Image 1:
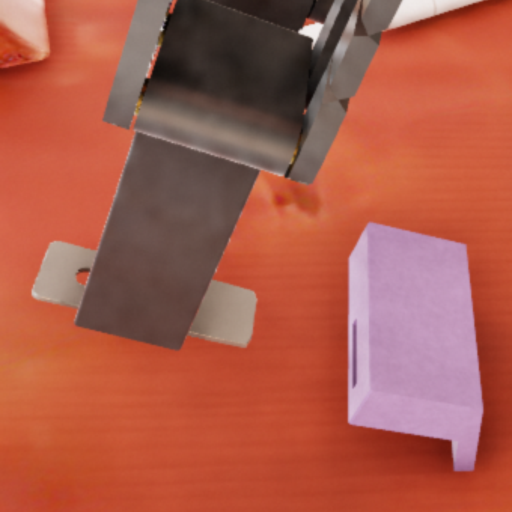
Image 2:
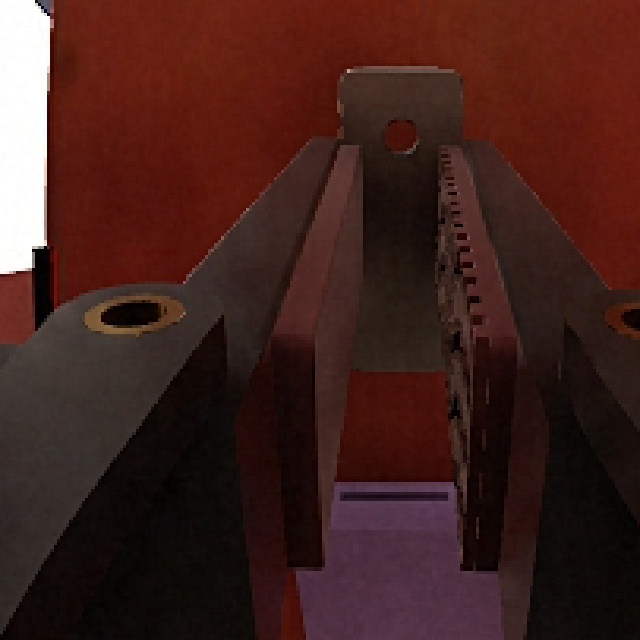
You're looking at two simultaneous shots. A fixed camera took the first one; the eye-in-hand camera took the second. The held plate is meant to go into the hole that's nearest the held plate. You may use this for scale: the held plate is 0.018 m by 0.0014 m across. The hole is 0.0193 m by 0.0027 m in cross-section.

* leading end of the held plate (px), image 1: (253, 319)
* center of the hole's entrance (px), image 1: (354, 352)
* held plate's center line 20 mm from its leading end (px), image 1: (168, 298)
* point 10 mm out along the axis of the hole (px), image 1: (315, 345)
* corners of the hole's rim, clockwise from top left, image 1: (356, 318), (356, 383), (352, 389), (352, 324)
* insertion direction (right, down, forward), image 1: [0.91, 0.23, 0.35]
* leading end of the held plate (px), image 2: (399, 370)
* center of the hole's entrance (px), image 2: (394, 496)
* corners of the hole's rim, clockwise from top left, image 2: (342, 492), (449, 492), (448, 500), (340, 500)
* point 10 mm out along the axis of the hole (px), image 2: (391, 448)
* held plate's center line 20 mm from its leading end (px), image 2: (400, 252)
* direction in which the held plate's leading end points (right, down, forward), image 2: [-0.01, 0.93, 0.37]
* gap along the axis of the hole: 25.7 mm
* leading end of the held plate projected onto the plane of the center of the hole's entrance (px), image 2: (407, 503)
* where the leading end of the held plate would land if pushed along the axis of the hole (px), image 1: (357, 339)
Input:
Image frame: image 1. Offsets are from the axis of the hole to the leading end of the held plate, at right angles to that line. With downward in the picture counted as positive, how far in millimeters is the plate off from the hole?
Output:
-3.3 mm
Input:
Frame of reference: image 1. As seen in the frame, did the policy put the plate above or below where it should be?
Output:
Above
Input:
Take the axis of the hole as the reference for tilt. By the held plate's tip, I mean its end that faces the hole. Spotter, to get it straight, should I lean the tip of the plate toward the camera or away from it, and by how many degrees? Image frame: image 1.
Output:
Away from the camera, 1.7°
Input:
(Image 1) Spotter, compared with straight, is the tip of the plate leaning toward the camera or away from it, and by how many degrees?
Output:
Toward the camera, 1.7°
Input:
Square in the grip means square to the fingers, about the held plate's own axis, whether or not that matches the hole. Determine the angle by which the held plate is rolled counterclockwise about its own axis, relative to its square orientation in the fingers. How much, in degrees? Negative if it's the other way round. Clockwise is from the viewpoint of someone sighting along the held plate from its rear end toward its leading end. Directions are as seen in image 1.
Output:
1.7
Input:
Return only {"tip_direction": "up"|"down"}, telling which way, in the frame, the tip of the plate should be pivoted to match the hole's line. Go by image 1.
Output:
{"tip_direction": "up"}
